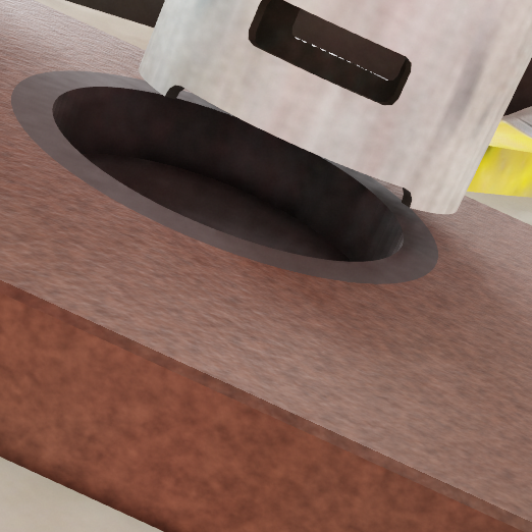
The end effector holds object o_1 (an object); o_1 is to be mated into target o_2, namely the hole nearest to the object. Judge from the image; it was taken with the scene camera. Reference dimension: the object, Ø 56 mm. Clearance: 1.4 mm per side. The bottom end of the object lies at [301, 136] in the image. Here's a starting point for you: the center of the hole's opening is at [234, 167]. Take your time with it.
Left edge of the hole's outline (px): [60, 95]
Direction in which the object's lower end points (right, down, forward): [-0.41, 0.88, 0.25]
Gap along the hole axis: 7.3 mm
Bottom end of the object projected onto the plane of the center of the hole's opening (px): [284, 176]
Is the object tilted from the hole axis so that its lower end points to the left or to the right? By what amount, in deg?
Left, 1.2 deg
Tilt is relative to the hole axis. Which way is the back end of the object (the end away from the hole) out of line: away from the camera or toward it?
Away from the camera
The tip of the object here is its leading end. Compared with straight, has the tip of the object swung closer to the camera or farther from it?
closer
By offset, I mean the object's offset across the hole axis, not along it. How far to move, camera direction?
5.9 mm toward the camera.
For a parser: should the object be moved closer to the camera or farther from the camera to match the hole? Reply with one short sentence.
It should be moved closer to the camera.
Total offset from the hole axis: 10.0 mm
